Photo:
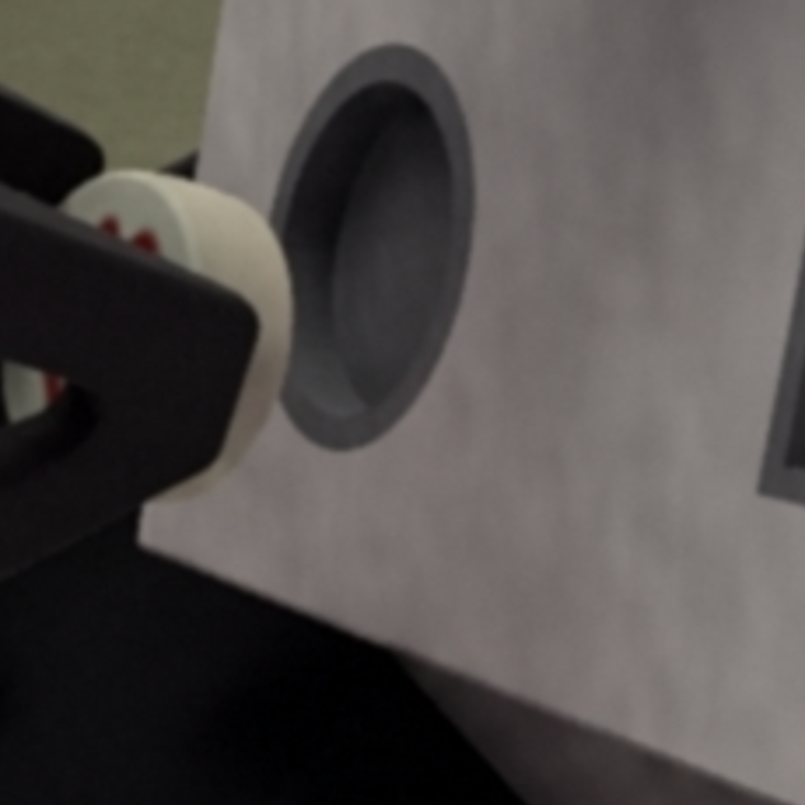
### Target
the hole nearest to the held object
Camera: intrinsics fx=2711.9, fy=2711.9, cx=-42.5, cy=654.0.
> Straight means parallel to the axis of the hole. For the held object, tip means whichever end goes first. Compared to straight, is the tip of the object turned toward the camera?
No
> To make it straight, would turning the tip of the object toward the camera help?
Yes
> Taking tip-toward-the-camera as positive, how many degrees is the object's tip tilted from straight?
-11 degrees
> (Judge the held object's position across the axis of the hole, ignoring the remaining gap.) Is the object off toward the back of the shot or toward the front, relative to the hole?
Toward the front
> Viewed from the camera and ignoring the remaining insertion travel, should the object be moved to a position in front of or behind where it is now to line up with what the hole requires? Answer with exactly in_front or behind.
behind
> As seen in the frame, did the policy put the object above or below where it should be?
Below
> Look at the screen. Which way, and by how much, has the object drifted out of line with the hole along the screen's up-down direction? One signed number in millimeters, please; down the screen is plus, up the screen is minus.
+10.8 mm
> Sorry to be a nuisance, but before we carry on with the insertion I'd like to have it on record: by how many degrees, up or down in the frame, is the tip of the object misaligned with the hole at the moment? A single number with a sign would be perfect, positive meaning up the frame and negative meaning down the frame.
-5°
